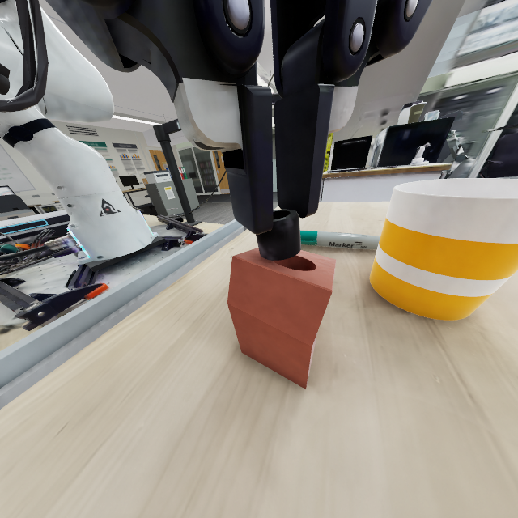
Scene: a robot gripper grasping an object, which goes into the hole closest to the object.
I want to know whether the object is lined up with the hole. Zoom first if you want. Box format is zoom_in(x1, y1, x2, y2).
zoom_in(210, 170, 350, 310)
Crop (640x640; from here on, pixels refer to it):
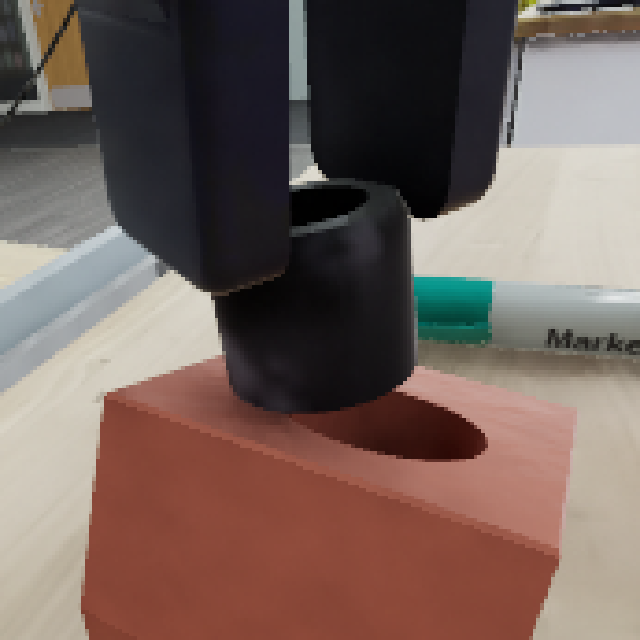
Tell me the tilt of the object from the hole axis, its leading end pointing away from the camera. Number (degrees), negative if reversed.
+15.2
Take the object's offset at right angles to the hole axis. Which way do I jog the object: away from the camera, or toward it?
away
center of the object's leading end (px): [321, 363]
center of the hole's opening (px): [379, 415]
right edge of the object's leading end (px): [420, 359]
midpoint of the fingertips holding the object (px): [296, 209]
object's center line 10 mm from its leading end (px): [309, 275]
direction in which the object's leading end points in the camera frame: [0.18, 0.85, 0.49]
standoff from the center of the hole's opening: 0.005 m
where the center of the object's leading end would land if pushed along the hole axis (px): [311, 406]
